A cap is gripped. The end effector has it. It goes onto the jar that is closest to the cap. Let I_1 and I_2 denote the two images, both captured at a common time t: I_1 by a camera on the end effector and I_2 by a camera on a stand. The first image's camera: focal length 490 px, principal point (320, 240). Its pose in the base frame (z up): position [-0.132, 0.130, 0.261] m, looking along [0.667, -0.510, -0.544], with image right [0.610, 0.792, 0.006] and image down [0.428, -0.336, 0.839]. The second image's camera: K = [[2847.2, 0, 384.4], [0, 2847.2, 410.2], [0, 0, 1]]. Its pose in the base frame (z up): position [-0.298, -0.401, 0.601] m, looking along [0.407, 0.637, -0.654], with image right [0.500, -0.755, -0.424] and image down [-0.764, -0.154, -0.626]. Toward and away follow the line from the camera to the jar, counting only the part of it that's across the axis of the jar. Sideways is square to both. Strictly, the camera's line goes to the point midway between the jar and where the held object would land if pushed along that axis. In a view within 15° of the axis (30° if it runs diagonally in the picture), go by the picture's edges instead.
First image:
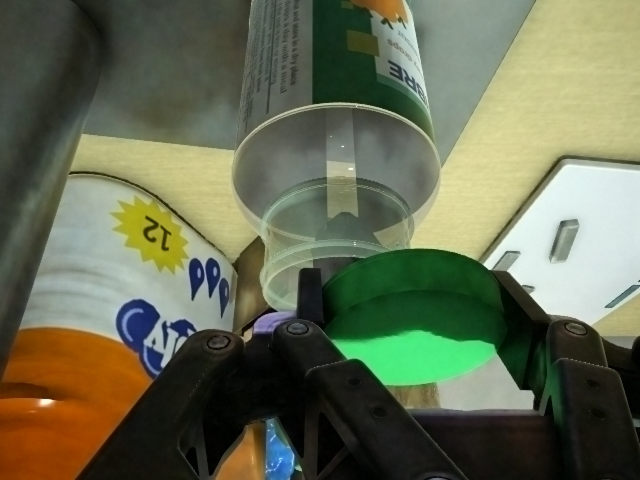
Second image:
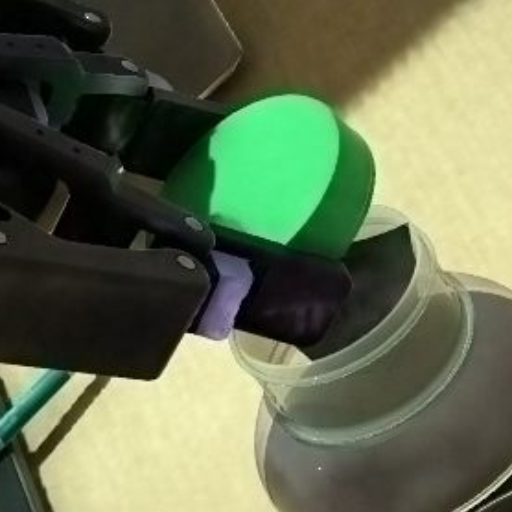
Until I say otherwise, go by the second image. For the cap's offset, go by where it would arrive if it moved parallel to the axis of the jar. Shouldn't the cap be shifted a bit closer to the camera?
Yes

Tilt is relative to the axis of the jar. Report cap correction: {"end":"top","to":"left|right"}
{"end":"top","to":"right"}

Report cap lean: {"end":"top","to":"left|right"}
{"end":"top","to":"left"}
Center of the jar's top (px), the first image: (338, 294)
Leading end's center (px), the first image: (406, 307)
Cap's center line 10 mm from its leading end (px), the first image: (409, 334)
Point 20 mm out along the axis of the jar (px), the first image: (340, 351)
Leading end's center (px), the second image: (273, 222)
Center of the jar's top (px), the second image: (322, 284)
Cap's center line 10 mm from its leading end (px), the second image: (248, 198)
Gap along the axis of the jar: 6.7 mm
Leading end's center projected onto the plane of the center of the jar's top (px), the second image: (285, 241)
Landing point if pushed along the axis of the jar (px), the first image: (404, 289)

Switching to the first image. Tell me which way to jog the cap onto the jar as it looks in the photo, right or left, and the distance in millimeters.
Left, 22.0 millimeters

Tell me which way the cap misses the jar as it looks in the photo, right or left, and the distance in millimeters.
Right, 22.0 millimeters

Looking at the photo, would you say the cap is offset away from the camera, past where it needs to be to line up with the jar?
No

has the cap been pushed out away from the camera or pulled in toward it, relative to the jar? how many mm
pulled in toward the camera, 0.8 mm
